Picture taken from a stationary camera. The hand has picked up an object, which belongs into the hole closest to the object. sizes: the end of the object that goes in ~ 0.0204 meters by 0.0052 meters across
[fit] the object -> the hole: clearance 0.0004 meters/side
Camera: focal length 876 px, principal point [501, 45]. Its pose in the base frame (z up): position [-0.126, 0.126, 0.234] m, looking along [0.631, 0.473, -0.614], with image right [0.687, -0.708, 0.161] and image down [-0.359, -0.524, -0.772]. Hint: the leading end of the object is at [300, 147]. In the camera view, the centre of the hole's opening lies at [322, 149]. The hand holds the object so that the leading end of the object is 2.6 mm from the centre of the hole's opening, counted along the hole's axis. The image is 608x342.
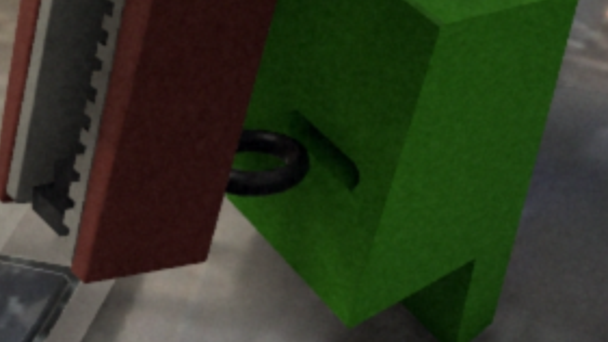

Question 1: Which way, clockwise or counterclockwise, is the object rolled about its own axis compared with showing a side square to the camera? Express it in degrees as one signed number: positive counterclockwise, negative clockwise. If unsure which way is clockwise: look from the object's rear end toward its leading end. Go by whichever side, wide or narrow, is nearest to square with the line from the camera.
-33

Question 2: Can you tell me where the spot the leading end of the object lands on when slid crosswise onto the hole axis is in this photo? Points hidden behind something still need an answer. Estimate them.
[311, 153]

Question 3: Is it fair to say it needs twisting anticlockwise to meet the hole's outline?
No

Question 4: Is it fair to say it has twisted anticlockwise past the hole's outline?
Yes

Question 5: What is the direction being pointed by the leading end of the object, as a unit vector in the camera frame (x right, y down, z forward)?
[0.65, -0.15, 0.75]

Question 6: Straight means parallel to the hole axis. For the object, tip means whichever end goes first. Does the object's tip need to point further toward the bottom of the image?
No

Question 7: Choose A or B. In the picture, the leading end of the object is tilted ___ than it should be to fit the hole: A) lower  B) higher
A

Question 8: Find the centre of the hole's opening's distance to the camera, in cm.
16.5 cm

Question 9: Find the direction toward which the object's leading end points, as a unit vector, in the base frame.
[0.97, -0.03, -0.24]

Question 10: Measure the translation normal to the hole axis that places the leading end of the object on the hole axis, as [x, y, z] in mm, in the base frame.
[0.2, -3.1, 0.9]

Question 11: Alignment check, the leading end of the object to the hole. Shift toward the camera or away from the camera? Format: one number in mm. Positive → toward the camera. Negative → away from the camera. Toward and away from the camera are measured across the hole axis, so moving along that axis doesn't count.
2.7

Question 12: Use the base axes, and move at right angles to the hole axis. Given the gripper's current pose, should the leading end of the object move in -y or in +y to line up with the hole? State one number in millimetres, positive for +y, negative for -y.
-3.1

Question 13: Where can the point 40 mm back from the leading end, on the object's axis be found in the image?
[80, 211]

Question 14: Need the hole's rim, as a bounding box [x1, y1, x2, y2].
[288, 109, 359, 190]

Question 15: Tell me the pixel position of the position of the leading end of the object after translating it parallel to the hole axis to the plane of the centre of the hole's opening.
[311, 143]

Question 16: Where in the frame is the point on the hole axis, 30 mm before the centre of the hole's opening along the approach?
[172, 202]
